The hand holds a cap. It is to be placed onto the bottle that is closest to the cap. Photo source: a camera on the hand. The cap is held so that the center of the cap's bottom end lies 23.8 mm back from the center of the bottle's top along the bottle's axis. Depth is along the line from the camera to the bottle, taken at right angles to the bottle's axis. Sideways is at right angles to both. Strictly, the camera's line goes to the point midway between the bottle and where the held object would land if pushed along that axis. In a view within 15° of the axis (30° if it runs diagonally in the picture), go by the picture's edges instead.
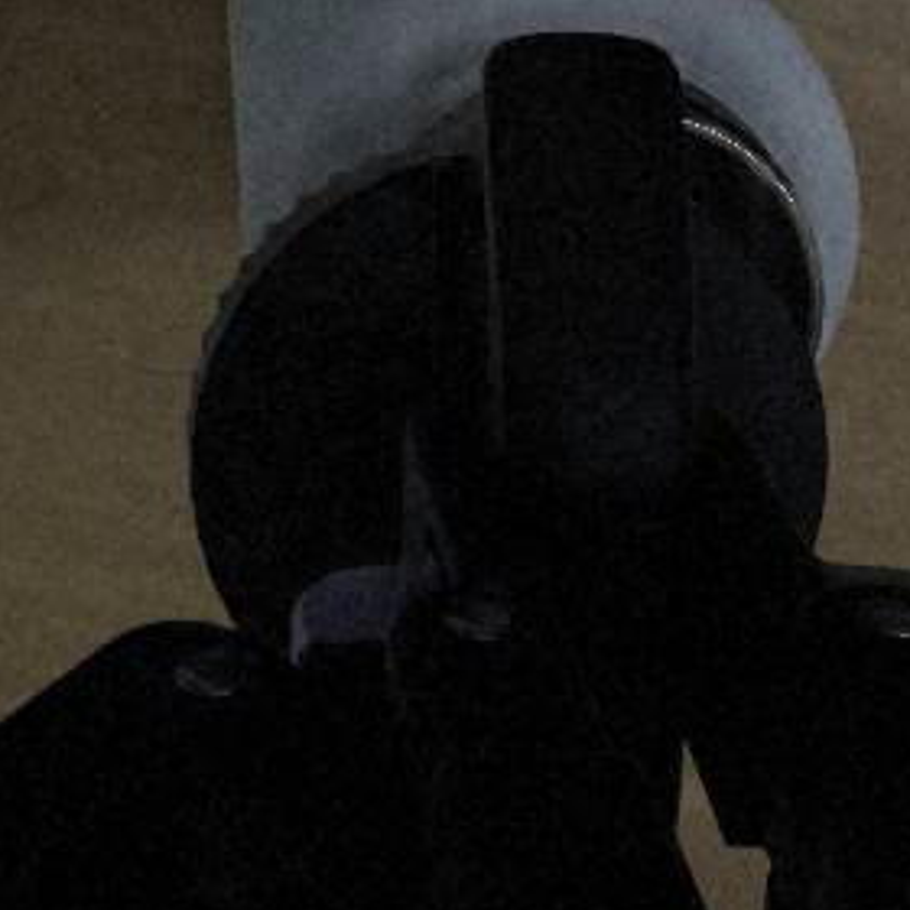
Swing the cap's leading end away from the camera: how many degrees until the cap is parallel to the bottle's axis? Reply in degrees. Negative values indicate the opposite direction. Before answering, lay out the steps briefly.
If it were straight, the cap would be seen about 25° from end-on
It's seen about 15° from end-on
Its rear end leans 25 - 15 = 10° nearer to the camera, so its leading end points further from the camera
Answer: -10
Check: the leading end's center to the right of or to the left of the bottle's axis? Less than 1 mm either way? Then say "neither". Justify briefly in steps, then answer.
Leading end at [482, 426], bottle at [603, 322]
Gap along the axis ≈ 23.8 mm
Pushed straight on, it lands at [456, 353]
Its miss has a component of 146.9 px to the left
Scale that way ≈ 7.8 px/mm
Offset = 146.9 / 7.8 = 18.8 mm
Answer: Left
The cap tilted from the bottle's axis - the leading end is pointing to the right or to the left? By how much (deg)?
Left, 5°
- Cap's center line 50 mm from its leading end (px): [564, 547]
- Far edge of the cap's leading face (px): [608, 680]
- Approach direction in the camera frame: [-0.02, -0.29, 0.96]
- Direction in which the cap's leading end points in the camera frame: [-0.03, -0.11, 0.99]
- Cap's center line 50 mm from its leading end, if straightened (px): [559, 642]
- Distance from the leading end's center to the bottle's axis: 19.4 mm
